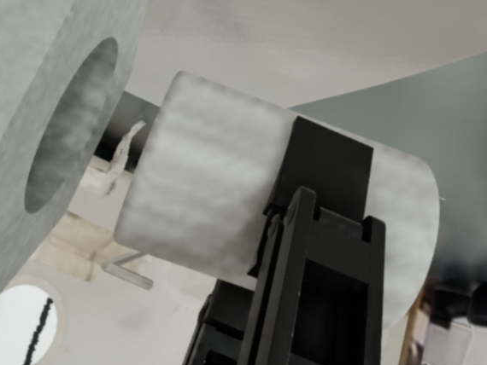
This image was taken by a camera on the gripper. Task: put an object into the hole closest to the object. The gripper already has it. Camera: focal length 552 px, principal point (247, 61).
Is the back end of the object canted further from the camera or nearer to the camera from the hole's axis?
further

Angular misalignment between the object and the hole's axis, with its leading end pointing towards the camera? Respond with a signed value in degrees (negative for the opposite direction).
+3

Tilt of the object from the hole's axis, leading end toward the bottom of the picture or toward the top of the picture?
down

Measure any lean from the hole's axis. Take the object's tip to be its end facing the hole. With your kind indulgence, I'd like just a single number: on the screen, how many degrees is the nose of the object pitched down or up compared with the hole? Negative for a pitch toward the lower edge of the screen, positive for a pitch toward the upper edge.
-3°

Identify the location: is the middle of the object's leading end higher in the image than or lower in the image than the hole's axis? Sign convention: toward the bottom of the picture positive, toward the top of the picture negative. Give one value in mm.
0

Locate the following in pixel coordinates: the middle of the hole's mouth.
(75, 123)

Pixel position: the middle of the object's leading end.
(146, 152)

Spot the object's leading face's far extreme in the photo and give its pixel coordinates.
(148, 153)

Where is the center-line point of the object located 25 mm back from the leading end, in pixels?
(249, 189)

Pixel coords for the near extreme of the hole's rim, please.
(52, 113)

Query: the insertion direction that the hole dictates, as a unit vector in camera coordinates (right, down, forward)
[-0.92, -0.39, -0.01]

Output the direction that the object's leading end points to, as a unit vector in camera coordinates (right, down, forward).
[-0.93, -0.35, -0.07]

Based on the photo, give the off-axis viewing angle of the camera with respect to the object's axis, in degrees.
88

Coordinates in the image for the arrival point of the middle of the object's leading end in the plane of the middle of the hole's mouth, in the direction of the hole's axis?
(75, 122)

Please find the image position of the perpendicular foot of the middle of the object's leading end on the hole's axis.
(146, 152)
